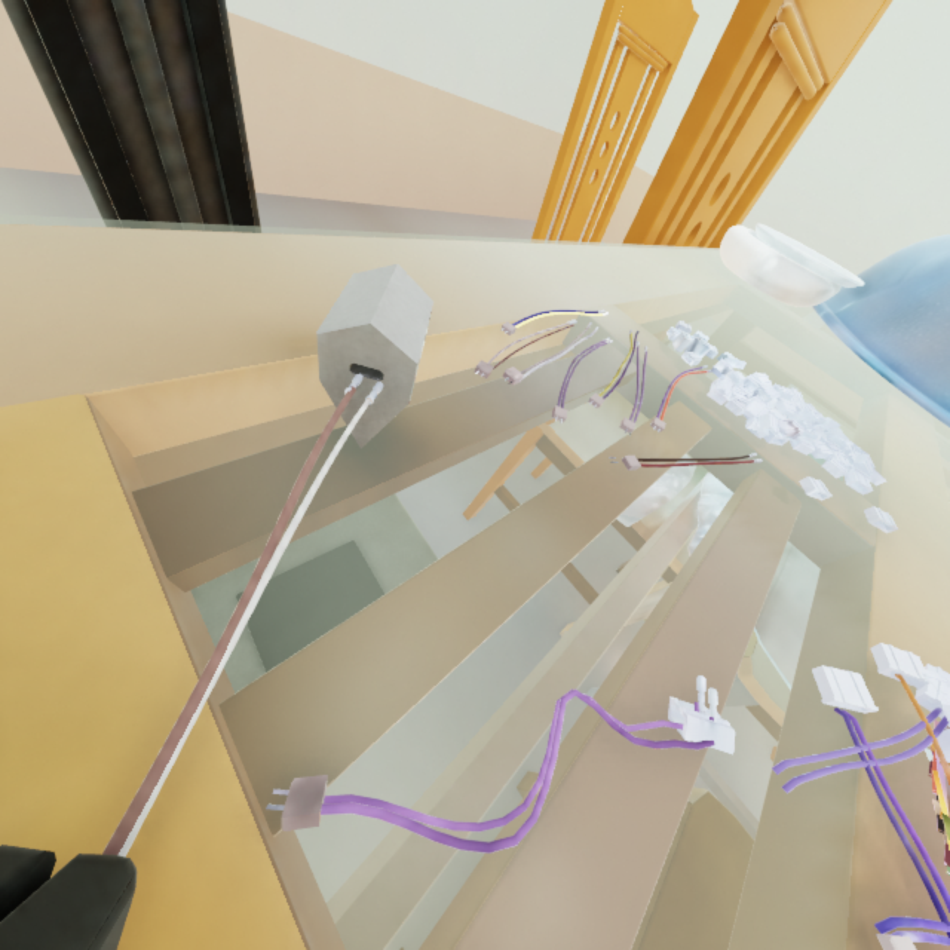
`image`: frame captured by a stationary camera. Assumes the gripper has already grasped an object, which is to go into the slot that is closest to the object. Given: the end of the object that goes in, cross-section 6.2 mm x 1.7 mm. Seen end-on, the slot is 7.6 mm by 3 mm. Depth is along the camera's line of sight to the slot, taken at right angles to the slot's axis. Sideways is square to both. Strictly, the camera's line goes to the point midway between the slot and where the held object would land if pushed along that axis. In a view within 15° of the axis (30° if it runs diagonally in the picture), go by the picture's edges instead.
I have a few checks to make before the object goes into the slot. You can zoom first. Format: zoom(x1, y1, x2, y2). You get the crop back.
zoom(280, 310, 460, 490)
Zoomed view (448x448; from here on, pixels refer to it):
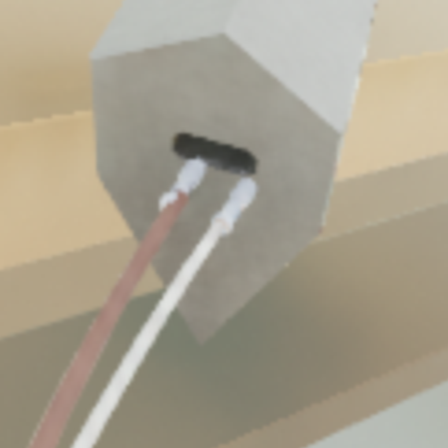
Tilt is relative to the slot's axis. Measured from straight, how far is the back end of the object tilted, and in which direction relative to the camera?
6°, toward the camera
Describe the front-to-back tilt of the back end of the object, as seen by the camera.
Leaning toward the camera
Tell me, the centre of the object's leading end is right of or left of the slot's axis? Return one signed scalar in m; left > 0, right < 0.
-0.0013
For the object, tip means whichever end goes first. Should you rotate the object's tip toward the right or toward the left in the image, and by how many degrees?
Toward the left, 5°
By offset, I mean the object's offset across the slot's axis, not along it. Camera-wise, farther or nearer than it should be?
Nearer
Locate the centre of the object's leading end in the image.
[224, 173]
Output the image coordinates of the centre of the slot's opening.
[215, 154]
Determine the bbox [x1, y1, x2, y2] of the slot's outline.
[172, 133, 256, 175]
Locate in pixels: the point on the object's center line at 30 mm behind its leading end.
[86, 408]
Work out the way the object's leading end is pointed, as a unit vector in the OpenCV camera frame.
[0.07, -0.70, 0.71]
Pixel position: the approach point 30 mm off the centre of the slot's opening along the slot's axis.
[111, 414]
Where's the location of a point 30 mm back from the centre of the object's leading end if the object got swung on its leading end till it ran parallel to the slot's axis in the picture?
[120, 447]
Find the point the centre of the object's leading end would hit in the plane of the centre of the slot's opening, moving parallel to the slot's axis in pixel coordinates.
[231, 154]
